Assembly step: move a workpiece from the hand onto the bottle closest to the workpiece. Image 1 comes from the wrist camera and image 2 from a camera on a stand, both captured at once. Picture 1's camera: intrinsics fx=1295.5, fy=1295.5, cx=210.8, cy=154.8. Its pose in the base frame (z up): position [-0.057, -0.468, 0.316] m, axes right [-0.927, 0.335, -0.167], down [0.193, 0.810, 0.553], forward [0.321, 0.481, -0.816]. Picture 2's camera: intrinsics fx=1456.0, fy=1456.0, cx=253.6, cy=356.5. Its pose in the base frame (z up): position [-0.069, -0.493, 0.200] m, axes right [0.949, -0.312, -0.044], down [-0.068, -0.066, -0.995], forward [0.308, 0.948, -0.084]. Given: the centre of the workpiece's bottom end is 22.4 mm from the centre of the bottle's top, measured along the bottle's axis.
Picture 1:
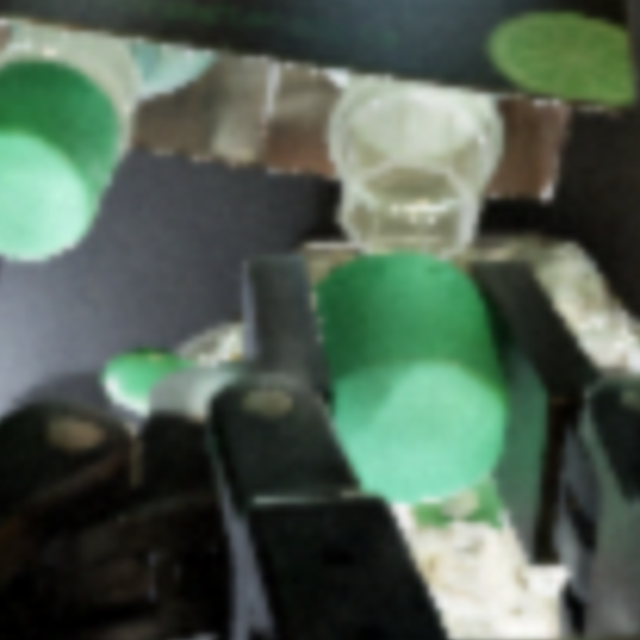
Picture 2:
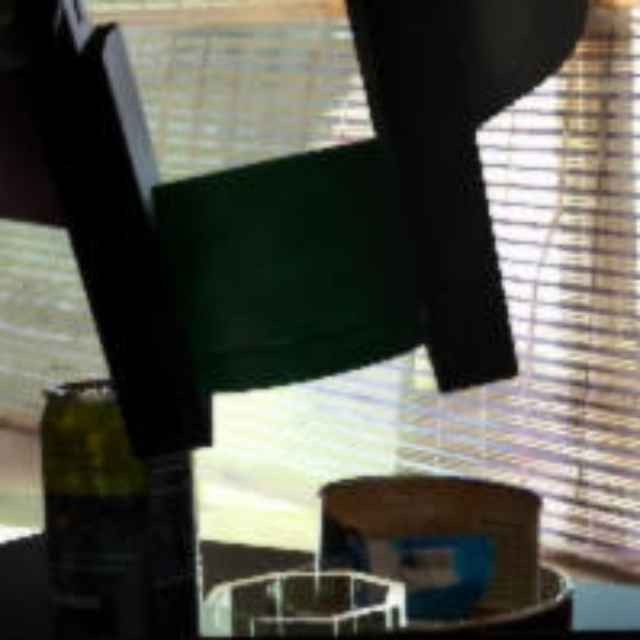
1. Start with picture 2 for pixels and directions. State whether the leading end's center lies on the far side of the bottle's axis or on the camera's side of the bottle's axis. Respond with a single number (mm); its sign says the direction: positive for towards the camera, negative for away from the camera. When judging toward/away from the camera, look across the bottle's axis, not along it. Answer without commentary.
-1.8

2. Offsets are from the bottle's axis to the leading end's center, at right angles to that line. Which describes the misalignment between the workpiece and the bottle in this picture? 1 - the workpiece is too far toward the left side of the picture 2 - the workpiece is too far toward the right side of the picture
2

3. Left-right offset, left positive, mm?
-1.2 mm

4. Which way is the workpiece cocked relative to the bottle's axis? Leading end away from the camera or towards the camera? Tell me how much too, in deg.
3° away

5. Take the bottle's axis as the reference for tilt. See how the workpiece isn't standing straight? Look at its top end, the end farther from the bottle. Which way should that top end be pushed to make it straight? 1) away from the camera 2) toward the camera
1

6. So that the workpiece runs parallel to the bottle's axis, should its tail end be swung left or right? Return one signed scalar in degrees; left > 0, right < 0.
-10

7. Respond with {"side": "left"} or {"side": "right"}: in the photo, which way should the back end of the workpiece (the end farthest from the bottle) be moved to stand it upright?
{"side": "right"}
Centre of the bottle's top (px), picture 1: [408, 214]
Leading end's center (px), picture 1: [390, 327]
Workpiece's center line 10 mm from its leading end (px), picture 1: [400, 378]
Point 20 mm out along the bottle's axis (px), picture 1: [402, 305]
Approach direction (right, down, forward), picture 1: [0.17, -0.55, 0.82]
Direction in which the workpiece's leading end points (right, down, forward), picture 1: [0.00, -0.52, 0.85]
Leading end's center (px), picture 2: [307, 363]
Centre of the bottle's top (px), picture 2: [304, 595]
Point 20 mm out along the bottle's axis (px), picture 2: [295, 390]
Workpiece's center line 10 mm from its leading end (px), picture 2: [285, 262]
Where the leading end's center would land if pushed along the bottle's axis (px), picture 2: [316, 590]
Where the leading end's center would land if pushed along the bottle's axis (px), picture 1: [399, 223]
